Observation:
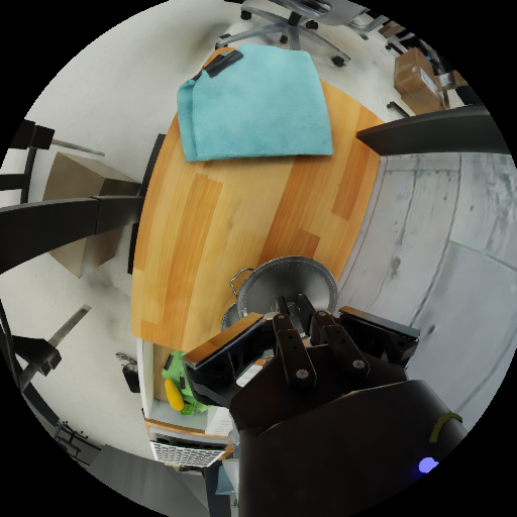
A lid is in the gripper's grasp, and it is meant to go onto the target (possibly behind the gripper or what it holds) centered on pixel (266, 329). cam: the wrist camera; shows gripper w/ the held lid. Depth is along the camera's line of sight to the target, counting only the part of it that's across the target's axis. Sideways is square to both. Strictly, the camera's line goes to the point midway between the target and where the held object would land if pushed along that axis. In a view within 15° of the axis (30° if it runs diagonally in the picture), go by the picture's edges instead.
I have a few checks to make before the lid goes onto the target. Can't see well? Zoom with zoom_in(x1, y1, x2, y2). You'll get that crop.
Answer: zoom_in(160, 180, 410, 430)
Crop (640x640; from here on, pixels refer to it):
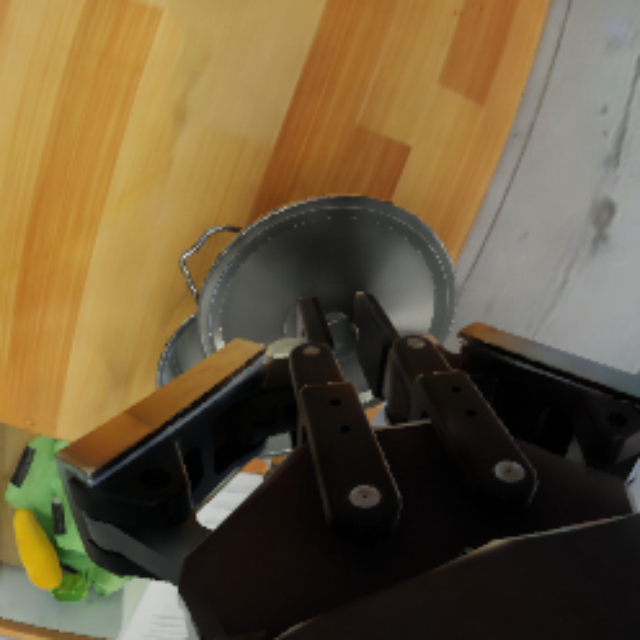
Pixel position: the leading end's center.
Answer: (331, 319)
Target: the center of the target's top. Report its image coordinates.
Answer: (272, 382)
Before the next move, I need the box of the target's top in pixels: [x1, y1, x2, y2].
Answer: [155, 280, 380, 459]
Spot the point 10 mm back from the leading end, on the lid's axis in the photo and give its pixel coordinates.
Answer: (335, 334)
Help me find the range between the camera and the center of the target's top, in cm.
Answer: 20.8 cm
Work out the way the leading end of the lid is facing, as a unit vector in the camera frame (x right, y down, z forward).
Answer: [-0.02, -0.33, 0.94]
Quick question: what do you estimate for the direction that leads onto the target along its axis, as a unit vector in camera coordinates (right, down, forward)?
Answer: [-0.15, -0.29, 0.94]
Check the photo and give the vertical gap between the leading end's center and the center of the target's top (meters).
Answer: 0.013
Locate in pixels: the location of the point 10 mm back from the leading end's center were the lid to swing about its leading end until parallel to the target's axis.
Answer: (339, 333)
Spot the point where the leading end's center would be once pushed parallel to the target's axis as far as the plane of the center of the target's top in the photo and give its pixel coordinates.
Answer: (321, 303)
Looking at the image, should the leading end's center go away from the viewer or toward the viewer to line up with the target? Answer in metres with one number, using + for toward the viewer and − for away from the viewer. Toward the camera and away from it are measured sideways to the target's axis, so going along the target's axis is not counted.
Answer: -0.028
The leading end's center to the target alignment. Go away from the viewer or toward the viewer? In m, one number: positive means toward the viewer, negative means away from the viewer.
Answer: -0.028
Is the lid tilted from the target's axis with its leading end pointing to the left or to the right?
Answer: right
